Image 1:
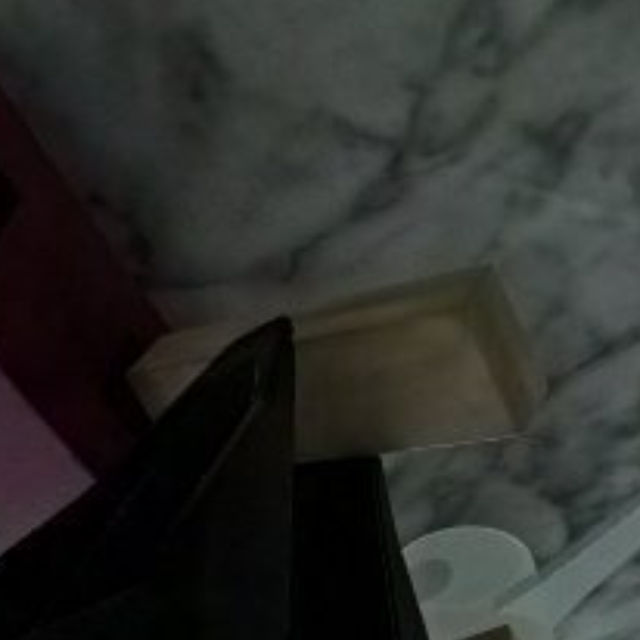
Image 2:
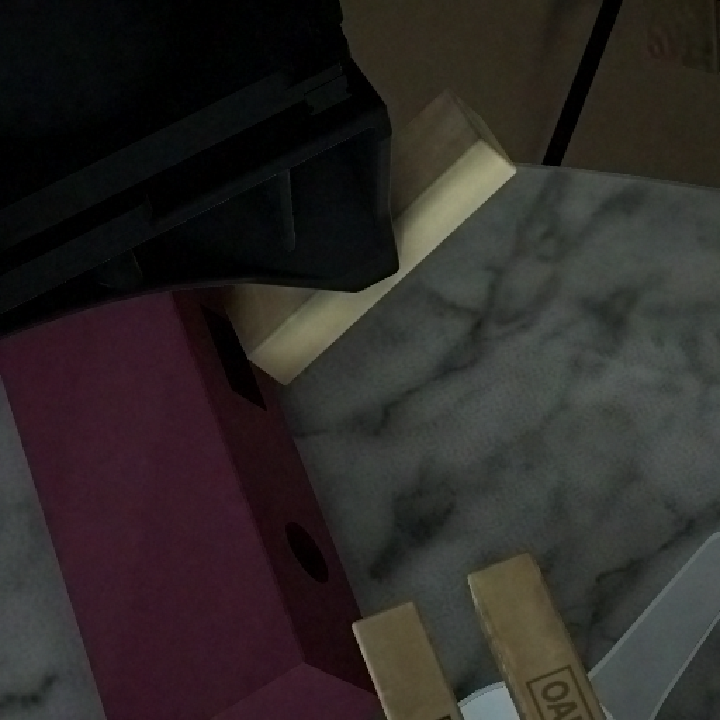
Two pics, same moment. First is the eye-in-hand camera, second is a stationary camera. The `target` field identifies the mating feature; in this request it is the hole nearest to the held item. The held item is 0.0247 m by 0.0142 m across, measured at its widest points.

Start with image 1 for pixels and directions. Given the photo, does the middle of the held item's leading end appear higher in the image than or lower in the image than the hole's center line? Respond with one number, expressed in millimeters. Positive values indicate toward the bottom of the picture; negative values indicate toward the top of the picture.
0
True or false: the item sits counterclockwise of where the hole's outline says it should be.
False.
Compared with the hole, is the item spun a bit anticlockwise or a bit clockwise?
clockwise
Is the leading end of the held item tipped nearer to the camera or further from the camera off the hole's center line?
Further
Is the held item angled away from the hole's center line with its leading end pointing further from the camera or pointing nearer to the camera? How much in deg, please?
9 degrees further
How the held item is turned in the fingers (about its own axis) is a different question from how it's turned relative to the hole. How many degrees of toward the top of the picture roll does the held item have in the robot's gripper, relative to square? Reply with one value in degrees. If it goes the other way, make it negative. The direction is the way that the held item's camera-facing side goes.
+13
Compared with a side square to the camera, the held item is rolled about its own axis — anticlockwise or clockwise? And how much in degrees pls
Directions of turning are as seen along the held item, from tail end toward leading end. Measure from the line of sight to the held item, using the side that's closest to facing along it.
30 degrees anticlockwise
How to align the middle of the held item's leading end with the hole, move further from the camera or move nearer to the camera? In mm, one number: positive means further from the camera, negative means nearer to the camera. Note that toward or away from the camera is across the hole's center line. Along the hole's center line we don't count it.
0
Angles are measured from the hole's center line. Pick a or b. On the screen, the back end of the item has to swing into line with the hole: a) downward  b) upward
a
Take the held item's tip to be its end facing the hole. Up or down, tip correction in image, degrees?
Up 4°
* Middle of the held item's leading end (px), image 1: (172, 405)
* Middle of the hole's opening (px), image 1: (149, 405)
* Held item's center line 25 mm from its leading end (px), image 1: (267, 389)
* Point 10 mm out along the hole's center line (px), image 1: (190, 403)
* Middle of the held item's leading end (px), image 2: (252, 344)
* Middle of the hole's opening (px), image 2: (233, 357)
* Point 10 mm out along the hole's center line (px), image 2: (266, 335)
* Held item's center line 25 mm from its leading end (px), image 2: (327, 273)
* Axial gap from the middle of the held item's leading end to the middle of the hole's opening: 6 mm
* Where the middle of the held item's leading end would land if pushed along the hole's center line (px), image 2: (232, 356)
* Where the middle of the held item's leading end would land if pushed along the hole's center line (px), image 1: (149, 406)
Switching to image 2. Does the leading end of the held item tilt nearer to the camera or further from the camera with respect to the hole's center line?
Nearer
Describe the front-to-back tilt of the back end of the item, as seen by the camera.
Leaning away from the camera
